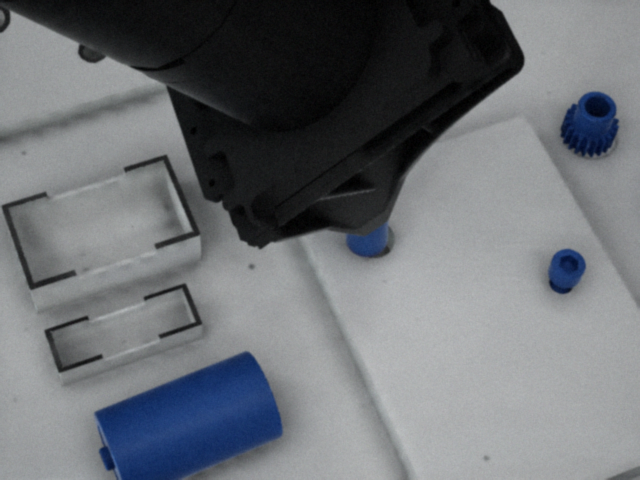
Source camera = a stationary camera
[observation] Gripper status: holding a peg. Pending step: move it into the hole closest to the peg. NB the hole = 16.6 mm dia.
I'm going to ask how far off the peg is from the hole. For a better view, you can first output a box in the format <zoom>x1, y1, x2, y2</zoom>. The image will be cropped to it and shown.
<zoom>310, 210, 410, 310</zoom>
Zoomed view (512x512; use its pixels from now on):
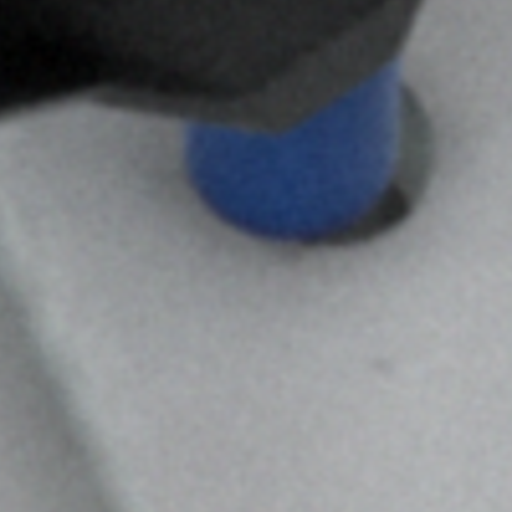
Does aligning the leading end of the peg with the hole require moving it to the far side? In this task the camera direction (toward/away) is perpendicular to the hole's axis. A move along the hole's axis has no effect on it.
Yes
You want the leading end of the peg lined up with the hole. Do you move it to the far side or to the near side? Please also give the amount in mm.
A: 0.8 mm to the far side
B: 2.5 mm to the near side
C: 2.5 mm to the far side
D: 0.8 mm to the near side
C
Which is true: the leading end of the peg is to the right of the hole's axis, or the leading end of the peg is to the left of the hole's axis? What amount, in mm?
2.3 mm left
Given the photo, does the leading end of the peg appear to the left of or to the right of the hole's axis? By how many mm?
2.3 mm left
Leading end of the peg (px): (290, 150)
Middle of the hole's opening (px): (322, 146)
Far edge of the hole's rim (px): (337, 50)
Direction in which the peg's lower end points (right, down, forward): [0.02, 0.49, 0.87]
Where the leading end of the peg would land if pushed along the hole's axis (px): (287, 169)
